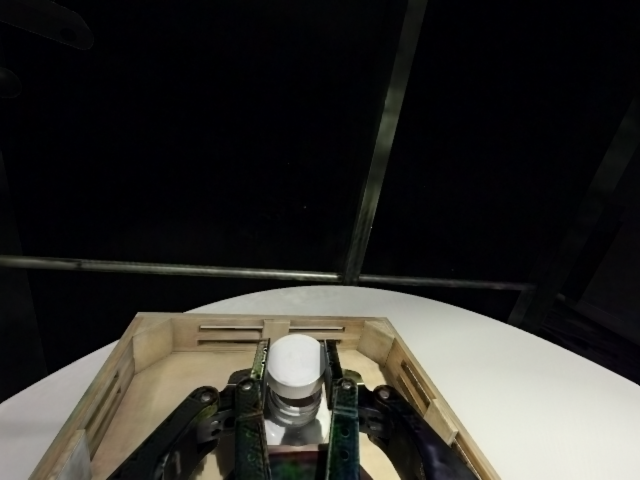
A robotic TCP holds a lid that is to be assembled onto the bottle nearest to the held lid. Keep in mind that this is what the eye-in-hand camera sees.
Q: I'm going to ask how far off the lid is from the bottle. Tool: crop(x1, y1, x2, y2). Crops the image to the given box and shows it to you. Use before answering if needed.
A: crop(230, 330, 340, 440)
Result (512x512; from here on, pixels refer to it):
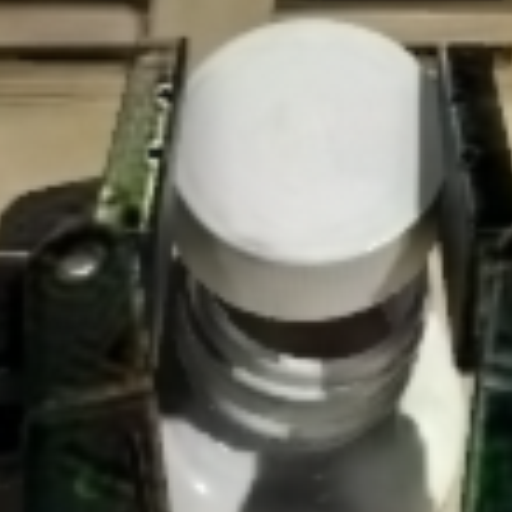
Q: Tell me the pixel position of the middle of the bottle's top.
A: (312, 256)
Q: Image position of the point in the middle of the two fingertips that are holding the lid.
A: (310, 94)
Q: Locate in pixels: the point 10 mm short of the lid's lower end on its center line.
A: (310, 135)
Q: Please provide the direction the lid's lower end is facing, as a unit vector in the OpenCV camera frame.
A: [-0.08, 0.89, 0.44]
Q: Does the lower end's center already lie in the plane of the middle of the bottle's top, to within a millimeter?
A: No
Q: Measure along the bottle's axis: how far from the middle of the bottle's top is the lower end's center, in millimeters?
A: 13.3 mm
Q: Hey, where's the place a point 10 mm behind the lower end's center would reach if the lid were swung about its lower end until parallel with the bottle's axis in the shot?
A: (319, 129)
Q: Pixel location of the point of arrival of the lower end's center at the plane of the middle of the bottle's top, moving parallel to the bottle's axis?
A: (293, 253)
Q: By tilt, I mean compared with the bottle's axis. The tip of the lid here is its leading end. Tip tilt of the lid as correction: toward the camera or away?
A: As correction, the tip should be tilted 7° toward the camera.
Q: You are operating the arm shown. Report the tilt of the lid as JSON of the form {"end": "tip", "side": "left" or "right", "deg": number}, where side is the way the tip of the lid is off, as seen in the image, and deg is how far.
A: {"end": "tip", "side": "right", "deg": 6}
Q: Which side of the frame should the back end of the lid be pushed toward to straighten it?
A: Right
